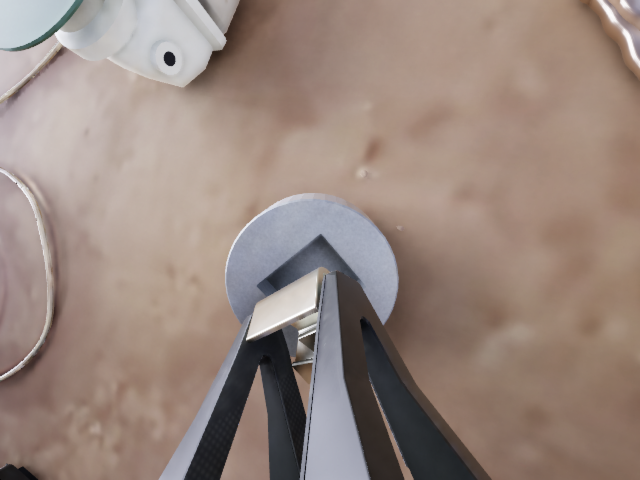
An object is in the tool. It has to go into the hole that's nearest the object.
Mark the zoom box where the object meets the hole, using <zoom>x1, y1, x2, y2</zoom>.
<zoom>240, 200, 440, 400</zoom>
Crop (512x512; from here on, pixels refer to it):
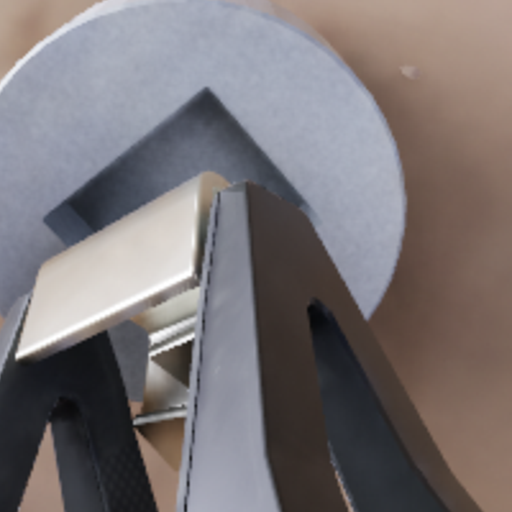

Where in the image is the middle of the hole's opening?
(182, 220)

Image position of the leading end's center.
(179, 253)

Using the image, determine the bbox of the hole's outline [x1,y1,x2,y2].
[40, 85, 324, 342]

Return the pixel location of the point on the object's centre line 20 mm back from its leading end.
(166, 382)

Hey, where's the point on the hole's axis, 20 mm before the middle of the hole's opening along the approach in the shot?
(174, 279)

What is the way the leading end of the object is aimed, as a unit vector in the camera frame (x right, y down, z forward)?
[0.05, -0.65, 0.76]

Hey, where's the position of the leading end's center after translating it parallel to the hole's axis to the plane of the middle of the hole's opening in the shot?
(184, 207)

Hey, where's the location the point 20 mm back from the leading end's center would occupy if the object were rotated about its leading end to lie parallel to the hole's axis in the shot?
(169, 331)

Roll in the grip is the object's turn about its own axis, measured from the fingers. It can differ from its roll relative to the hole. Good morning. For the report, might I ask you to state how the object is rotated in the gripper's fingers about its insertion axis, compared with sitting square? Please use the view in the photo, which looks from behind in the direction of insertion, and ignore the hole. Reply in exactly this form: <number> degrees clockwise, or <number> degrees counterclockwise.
2 degrees counterclockwise

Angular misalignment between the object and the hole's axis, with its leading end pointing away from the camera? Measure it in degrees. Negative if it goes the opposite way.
-26

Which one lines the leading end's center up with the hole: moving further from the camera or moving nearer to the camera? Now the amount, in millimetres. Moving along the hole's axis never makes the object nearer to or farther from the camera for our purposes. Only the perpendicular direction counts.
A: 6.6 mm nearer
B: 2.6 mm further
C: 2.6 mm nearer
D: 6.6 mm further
B
